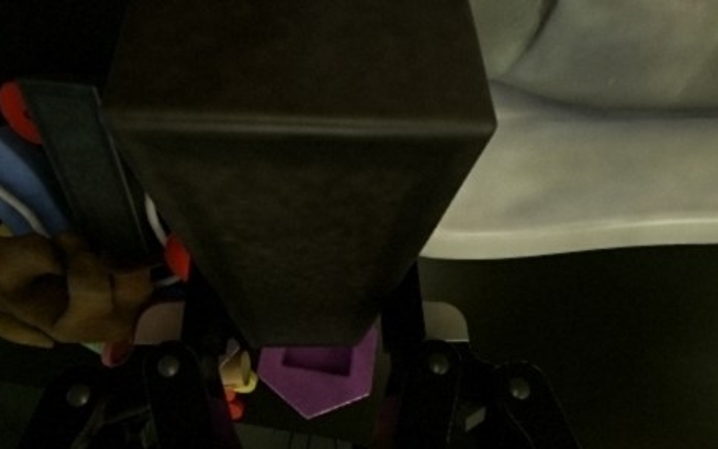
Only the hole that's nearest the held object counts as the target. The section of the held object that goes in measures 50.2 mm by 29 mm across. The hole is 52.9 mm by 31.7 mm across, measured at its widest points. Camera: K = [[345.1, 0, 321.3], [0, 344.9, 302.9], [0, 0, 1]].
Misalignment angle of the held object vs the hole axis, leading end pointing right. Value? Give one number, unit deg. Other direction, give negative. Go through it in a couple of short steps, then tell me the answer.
Leading end at (305, 318)
50 mm back along its center line: (305, 273)
If it were straight, that would be at (306, 271)
The difference has a component of 0.9 px left
At about 2.97 px/mm, that's 0.9 / 2.97 = 0.3 mm
Its back end leans asin(0.3 / 50) = 0° that way
Answer: 0
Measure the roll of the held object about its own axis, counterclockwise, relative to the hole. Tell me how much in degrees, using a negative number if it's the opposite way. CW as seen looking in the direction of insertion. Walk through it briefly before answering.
Across its leading end, its midline runs from (252, 318) to (357, 318)
Matched to the hole, that would run from (253, 309) to (357, 327)
So it's rolled about 10° counterclockwise
Answer: +10
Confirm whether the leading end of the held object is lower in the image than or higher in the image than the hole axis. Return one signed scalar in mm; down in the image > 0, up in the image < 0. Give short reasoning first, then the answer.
Leading end at (305, 318), hole at (318, 350)
Gap along the axis ≈ 103.1 mm
Pushed straight in, it lands at (304, 361)
Its miss has a component of 11.2 px down in the image
Scale that way ≈ 1.31 px/mm
Offset = 11.2 / 1.31 = 8.5 mm
Answer: +8.5
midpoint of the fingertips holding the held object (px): (305, 222)
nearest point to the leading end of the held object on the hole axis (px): (327, 301)
